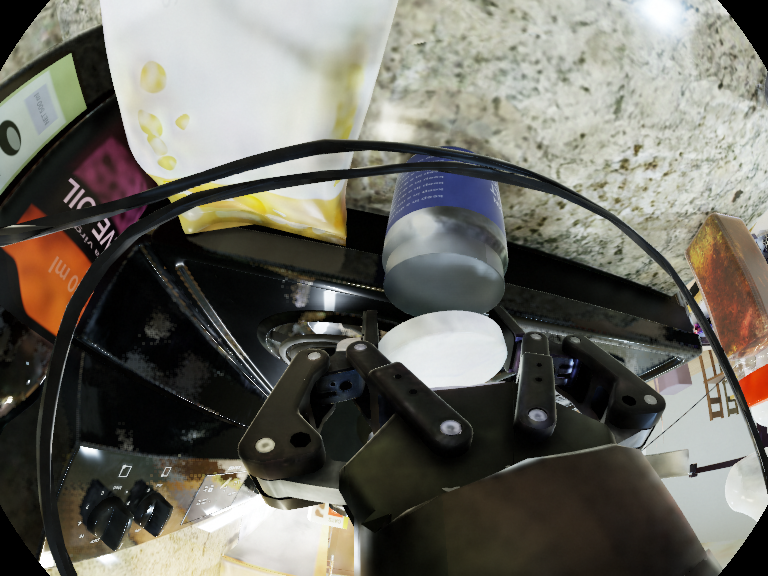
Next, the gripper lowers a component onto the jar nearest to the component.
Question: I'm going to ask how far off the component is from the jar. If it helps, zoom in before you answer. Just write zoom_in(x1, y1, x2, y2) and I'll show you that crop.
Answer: zoom_in(300, 170, 550, 420)
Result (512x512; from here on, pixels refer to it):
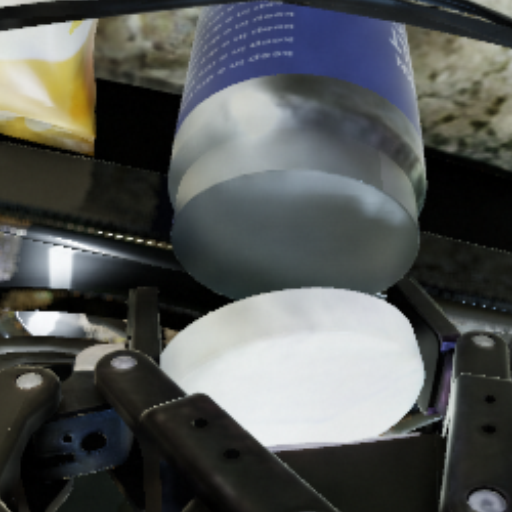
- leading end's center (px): (287, 373)
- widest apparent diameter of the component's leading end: 263 px
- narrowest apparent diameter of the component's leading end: 141 px
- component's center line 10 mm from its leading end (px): (293, 408)
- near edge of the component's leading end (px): (285, 288)
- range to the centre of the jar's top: 14.5 cm
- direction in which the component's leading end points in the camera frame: [-0.04, -0.71, 0.70]
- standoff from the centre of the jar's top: 20.6 mm
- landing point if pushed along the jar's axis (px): (291, 300)
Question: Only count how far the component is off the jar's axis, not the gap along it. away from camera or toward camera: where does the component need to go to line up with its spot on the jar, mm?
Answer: toward camera, 23.1 mm
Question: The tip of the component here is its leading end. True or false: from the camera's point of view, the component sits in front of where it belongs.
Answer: False
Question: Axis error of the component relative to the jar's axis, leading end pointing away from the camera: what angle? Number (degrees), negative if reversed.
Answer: 10
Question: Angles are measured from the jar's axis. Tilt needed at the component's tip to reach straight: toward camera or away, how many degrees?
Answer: Toward, 10°
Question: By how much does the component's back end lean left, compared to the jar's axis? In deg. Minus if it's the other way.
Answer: -12
